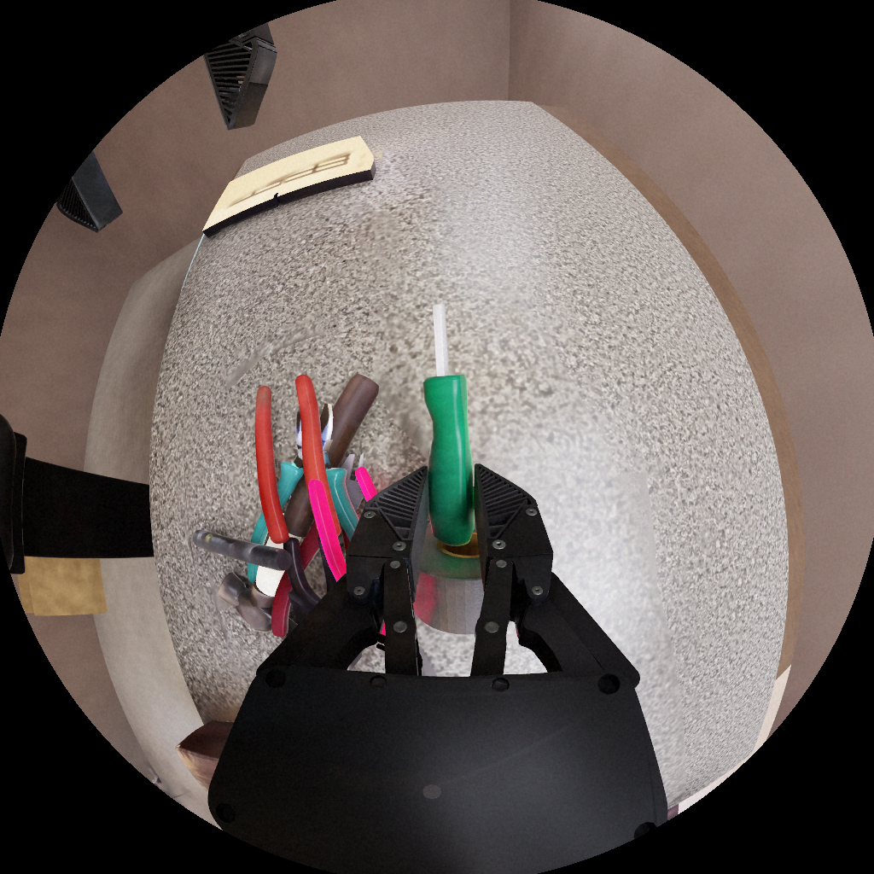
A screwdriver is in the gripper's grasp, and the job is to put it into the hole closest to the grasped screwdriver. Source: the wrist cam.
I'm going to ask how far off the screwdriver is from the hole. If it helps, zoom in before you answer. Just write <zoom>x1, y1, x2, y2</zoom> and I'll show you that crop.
<zoom>330, 380, 540, 590</zoom>
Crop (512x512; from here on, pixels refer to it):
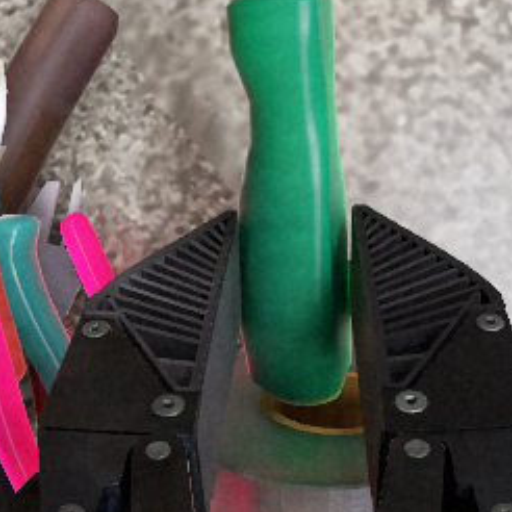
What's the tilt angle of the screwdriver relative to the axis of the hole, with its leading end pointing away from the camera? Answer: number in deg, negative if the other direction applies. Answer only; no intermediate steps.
4
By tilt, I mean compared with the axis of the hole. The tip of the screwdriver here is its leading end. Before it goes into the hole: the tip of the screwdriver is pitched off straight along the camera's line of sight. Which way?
Away from the lens
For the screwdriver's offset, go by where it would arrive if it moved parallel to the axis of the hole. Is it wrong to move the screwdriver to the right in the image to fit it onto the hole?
No
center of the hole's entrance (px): (332, 400)
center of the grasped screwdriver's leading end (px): (305, 393)
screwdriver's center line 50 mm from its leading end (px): (294, 196)
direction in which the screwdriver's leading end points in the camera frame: [0.07, 0.97, 0.22]
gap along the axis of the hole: 2.1 mm
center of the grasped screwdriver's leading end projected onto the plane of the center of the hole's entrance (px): (305, 401)
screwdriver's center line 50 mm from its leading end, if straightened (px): (295, 193)
